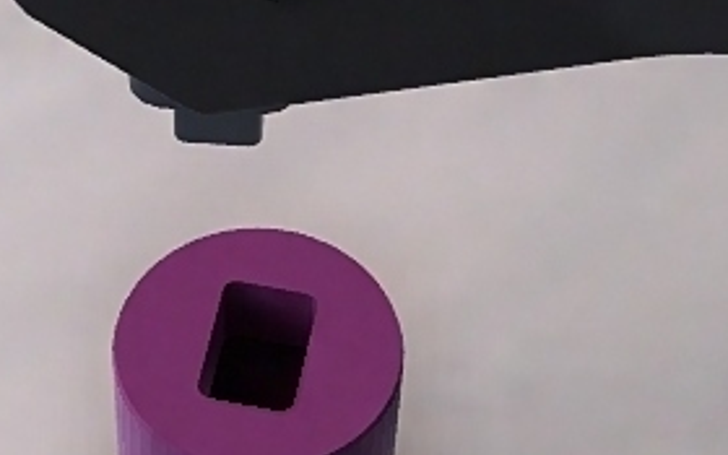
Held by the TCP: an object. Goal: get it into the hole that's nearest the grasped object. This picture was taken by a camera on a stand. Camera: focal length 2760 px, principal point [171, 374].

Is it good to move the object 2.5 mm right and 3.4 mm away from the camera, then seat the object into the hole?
Not yet. That move goes the wrong way. Turn the object 7° clockwise, as seen from its top. Shift the object 2.5 mm right and 3.4 mm toward the camera. Then guide it straight in.
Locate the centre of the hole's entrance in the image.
[258, 345]
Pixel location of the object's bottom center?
[223, 90]
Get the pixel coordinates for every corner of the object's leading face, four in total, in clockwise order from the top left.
[186, 34], [272, 39], [261, 147], [172, 141]
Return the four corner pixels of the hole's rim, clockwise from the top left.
[225, 278], [320, 296], [291, 413], [194, 395]
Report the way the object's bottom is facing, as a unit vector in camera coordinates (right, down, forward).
[0.02, 0.55, 0.84]
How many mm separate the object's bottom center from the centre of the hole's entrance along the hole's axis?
24.0 mm
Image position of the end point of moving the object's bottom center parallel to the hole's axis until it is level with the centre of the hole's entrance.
[222, 304]
